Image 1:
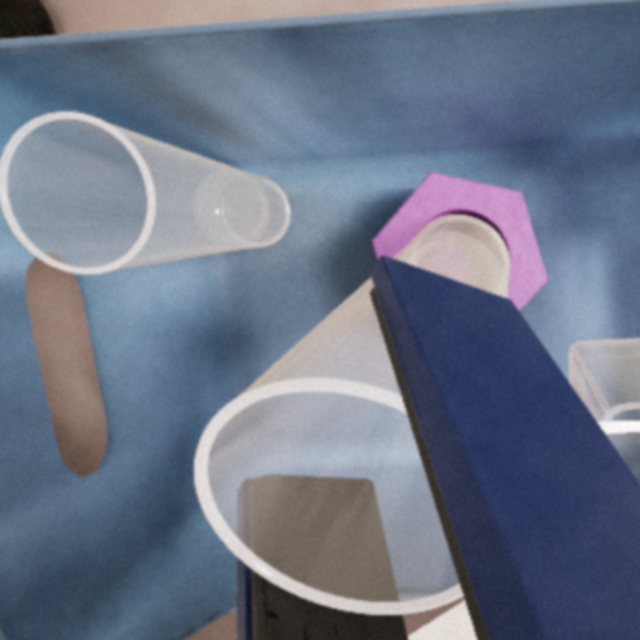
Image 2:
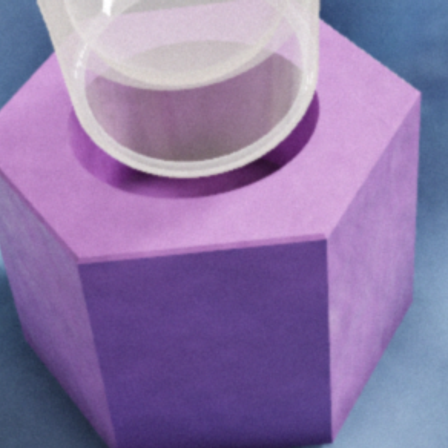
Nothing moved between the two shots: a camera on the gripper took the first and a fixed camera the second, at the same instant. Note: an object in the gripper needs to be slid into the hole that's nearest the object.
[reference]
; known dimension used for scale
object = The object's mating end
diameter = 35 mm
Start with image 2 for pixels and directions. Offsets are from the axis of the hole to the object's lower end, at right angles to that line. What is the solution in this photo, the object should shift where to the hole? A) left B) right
A
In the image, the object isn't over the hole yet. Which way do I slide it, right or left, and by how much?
Left, 1 mm
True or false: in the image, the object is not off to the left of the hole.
True
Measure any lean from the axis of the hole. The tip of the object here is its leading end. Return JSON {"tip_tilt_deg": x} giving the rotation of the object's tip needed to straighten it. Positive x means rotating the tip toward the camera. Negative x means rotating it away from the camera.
{"tip_tilt_deg": 17}
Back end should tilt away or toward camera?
away
